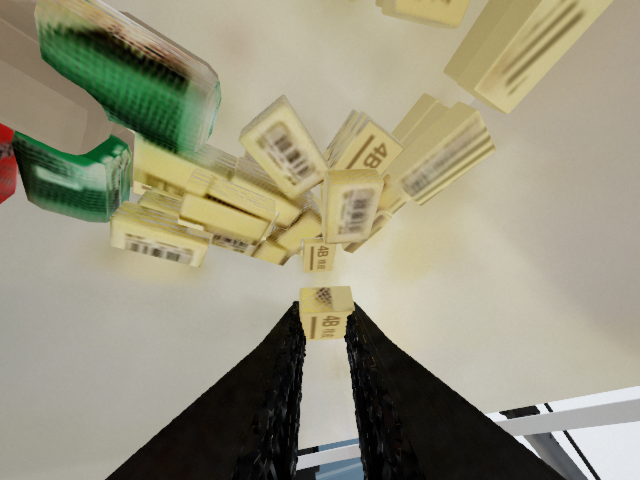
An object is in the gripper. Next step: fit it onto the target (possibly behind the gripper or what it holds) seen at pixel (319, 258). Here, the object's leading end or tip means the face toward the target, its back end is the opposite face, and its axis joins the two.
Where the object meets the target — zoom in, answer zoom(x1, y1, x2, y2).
zoom(240, 180, 400, 340)
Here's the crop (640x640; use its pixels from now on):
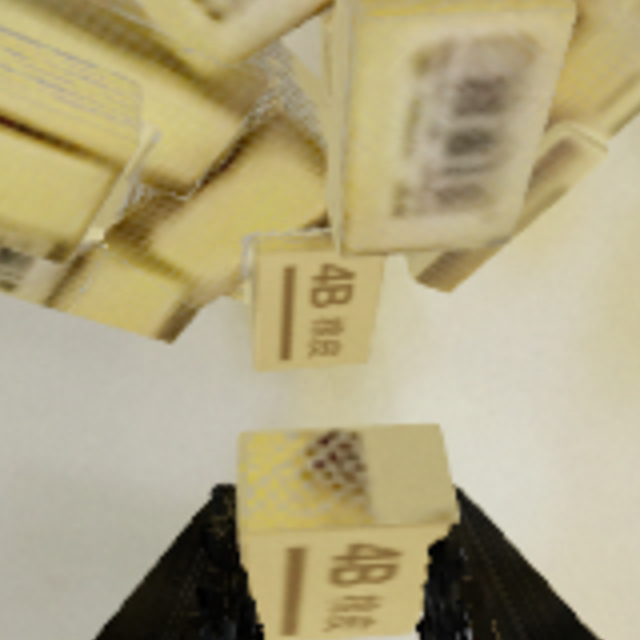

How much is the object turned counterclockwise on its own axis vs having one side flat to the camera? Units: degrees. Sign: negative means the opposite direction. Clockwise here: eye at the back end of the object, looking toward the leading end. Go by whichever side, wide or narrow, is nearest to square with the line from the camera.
-6

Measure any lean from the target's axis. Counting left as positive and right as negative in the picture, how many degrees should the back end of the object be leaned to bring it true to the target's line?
-3°

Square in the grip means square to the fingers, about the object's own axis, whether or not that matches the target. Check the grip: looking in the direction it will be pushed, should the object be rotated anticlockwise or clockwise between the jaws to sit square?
It should be rotated anticlockwise between the jaws.

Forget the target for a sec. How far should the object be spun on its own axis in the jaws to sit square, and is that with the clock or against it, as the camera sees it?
5 degrees against the clock

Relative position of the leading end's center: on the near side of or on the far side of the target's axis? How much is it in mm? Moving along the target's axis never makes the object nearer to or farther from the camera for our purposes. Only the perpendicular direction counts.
Near side, 4.1 mm

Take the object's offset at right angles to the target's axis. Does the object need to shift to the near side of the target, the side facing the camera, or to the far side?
far

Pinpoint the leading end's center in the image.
(330, 495)

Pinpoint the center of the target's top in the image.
(317, 314)

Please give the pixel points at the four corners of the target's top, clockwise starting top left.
(253, 251), (392, 243), (370, 366), (252, 375)

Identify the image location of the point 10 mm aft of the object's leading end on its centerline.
(338, 582)

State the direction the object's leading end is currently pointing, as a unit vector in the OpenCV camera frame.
[-0.08, -0.73, 0.68]

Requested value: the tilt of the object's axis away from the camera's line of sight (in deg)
64 degrees

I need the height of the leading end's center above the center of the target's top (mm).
29.6 mm

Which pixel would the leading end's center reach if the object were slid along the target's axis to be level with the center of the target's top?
(299, 298)

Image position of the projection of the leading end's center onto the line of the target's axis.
(350, 508)
